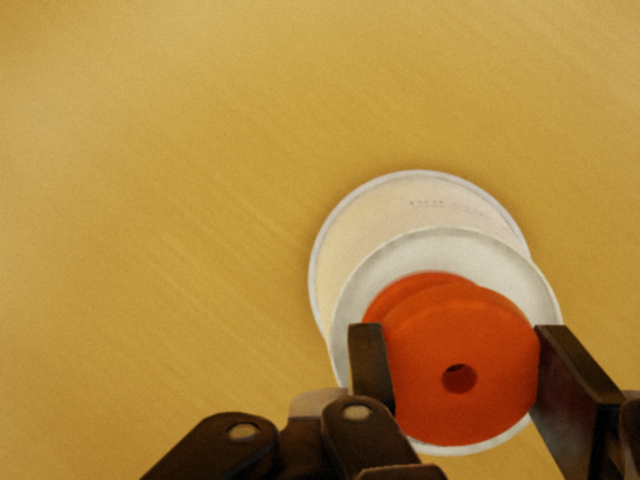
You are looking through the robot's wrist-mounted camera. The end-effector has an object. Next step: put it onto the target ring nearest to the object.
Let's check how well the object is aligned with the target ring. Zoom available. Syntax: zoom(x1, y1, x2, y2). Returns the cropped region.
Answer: zoom(220, 110, 590, 480)
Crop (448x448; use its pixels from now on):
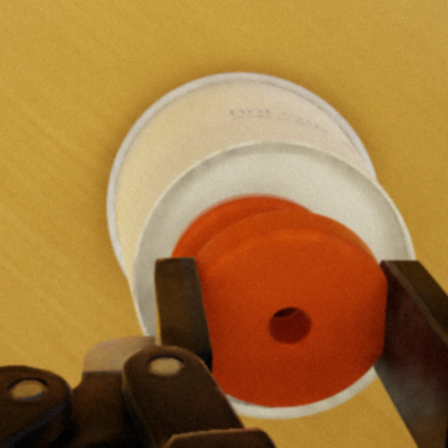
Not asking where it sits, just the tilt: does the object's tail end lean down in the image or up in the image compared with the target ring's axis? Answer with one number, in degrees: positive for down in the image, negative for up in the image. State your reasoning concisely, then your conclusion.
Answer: Leading end at (280, 296)
10 mm back along its center line: (289, 327)
If it were straight, that would be at (285, 309)
The difference has a component of 18.3 px down in the image
At about 5.58 px/mm, that's 18.3 / 5.58 = 3.3 mm
Its tail end leans asin(3.3 / 10) = 19° that way, so its leading end points up in the image
So: 19
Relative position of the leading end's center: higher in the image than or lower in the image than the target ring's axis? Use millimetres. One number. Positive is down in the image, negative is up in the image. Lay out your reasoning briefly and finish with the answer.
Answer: Leading end at (280, 296), target ring at (259, 290)
Gap along the axis ≈ 11.9 mm
Pushed straight on, it lands at (274, 282)
Its miss has a component of 8.4 px up in the image
Scale that way ≈ 4.93 px/mm
Offset = 8.4 / 4.93 = 1.7 mm
So: -1.7
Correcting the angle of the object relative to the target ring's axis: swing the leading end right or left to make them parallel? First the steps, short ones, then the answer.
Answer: Leading end at (280, 296)
10 mm back along its center line: (289, 327)
If it were straight, that would be at (285, 309)
The difference has a component of 4.6 px right
At about 5.73 px/mm, that's 4.6 / 5.73 = 0.8 mm
Its tail end leans asin(0.8 / 10) = 5° that way, so its leading end points left
So: right
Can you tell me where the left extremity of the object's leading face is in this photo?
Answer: (180, 299)
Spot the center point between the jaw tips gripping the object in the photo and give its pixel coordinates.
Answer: (281, 303)
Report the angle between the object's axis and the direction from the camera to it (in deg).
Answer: 34
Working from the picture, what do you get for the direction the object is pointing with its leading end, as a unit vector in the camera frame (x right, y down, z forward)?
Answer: [-0.01, -0.40, 0.92]
